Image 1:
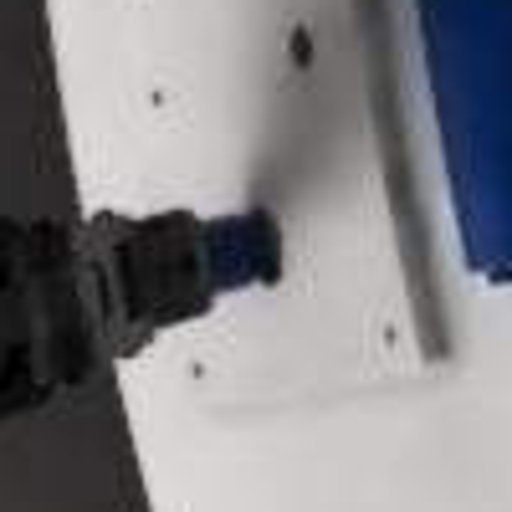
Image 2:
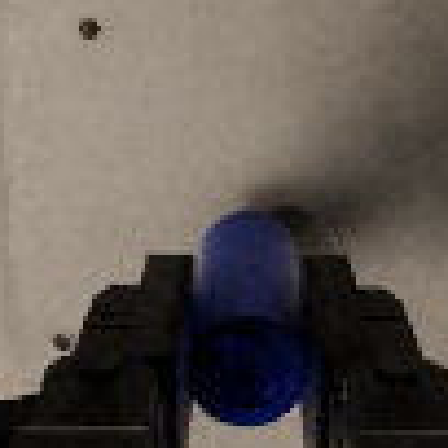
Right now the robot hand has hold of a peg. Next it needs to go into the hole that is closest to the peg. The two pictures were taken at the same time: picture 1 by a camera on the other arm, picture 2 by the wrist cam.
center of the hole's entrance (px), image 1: (262, 246)
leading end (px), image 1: (238, 250)
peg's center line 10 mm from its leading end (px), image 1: (211, 257)
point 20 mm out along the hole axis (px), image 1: (196, 266)
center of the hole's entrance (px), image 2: (292, 255)
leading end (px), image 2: (248, 254)
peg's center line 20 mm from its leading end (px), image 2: (247, 295)
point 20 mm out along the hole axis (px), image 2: (263, 299)
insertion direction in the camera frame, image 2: [0.26, -0.27, 0.93]
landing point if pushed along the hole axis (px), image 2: (252, 248)
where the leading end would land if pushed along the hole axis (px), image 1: (247, 248)
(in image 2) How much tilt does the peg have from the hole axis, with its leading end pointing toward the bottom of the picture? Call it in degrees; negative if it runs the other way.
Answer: 2
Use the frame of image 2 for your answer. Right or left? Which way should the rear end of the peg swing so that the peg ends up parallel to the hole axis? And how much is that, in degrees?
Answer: left, 15°
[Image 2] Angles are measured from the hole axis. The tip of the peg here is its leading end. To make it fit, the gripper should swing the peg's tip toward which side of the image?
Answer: Right
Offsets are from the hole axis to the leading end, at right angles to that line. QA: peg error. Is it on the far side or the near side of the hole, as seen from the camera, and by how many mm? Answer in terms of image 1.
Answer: Far side, 7.2 mm
